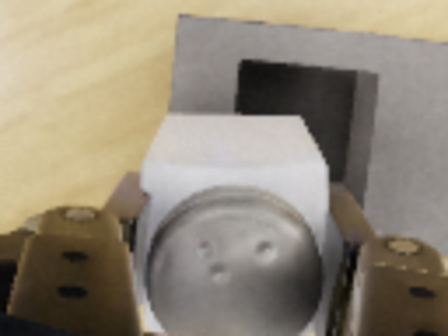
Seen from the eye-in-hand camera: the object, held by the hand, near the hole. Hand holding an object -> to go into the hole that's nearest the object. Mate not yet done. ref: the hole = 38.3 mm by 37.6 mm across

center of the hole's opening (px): (302, 137)
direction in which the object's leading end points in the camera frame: [-0.01, -0.16, 0.99]
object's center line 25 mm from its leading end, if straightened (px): (232, 207)
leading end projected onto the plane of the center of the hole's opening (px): (232, 172)
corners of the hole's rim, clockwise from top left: (239, 58), (380, 72), (362, 212), (225, 200)
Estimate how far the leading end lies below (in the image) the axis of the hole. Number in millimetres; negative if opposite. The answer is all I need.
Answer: 9.4
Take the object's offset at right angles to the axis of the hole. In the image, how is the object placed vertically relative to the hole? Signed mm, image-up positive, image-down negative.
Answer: -9.4 mm
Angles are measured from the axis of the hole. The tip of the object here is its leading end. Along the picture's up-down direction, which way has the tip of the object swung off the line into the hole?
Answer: Upward
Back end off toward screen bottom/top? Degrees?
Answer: Toward screen bottom, 2°
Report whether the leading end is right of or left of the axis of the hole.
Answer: left
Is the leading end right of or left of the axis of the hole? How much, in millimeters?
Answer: left, 18.8 mm
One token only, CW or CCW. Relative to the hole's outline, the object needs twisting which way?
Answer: CW
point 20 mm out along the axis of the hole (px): (310, 150)
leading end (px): (232, 182)
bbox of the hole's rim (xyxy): [225, 58, 380, 212]
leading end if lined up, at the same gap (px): (307, 144)
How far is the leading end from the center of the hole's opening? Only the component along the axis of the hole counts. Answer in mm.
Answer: Can't tell exactly from nearly end-on: probably 7 to 27 mm. A look from the side would help.
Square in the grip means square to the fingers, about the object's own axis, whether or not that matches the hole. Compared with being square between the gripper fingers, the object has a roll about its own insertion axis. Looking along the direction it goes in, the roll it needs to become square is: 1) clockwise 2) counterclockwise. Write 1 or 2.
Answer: 1
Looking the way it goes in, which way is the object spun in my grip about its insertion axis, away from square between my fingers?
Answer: Counterclockwise
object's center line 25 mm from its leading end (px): (232, 211)
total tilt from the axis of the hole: 2°
